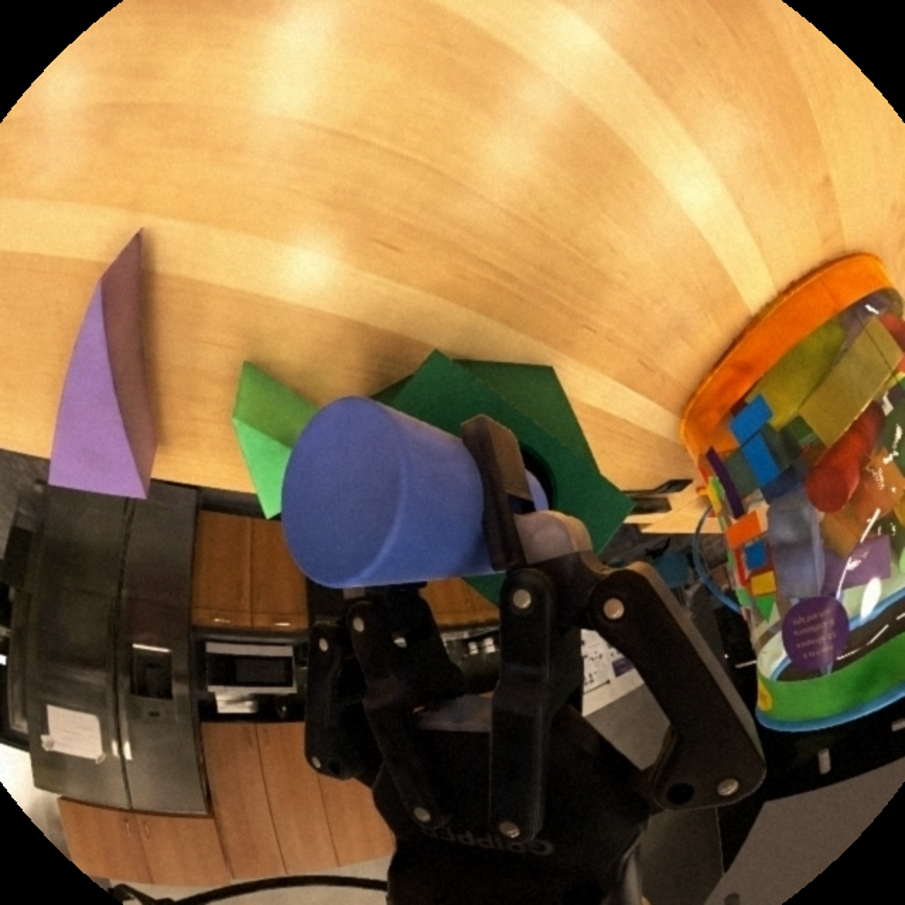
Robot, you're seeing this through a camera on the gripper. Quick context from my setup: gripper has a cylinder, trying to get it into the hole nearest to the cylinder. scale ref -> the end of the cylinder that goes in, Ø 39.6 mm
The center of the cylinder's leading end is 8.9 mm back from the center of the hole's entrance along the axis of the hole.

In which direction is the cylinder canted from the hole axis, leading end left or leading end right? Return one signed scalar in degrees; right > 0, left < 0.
+25

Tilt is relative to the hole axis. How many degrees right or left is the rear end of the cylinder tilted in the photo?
25° left.

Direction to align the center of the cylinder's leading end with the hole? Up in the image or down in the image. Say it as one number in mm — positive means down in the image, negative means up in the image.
-7.8

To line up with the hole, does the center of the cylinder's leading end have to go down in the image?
No

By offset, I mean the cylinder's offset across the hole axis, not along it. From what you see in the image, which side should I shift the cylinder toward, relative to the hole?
The right

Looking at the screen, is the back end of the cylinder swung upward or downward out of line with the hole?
upward

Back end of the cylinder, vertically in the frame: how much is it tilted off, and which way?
6°, up
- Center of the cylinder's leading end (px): (497,516)
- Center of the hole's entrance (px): (500,495)
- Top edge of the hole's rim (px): (499,437)
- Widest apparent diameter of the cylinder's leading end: 111 px
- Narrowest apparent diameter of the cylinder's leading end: 98 px
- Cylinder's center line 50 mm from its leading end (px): (408,499)
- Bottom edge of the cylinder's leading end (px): (494,572)
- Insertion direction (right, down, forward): [0.13, 0.15, 0.98]
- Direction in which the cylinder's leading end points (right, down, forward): [0.54, 0.22, 0.81]
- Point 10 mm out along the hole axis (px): (500,494)
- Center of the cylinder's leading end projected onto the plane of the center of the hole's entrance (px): (497,516)
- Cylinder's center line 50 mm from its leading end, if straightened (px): (494,520)
